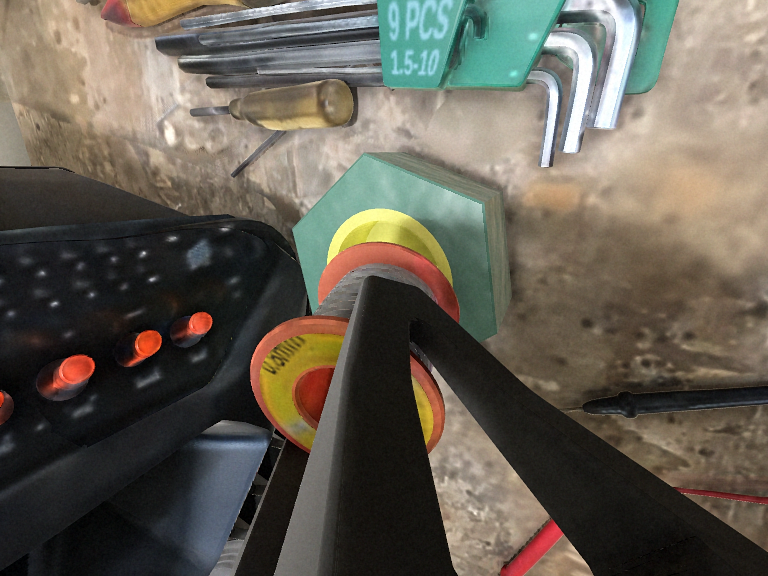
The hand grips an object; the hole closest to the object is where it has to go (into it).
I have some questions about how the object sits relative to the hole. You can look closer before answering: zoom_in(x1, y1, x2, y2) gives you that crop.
zoom_in(290, 80, 620, 410)
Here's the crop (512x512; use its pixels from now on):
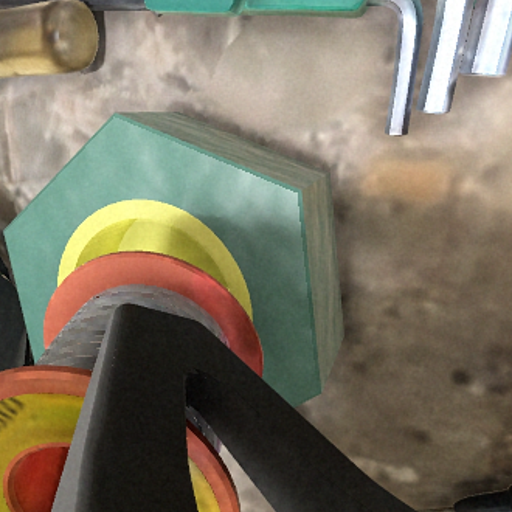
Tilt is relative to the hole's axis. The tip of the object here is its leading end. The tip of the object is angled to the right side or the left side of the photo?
It is angled to the left side.
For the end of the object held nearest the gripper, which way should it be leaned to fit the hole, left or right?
left
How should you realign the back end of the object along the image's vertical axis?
Tilt it up
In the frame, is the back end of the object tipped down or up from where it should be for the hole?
down
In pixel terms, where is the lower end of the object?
(151, 350)
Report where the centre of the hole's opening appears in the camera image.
(148, 305)
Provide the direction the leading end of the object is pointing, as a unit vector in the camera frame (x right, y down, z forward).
[0.25, -0.49, 0.83]
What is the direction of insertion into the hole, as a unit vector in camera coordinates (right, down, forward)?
[0.42, -0.31, 0.85]
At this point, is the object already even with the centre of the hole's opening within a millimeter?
No
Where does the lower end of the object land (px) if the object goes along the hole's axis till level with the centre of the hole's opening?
(203, 306)
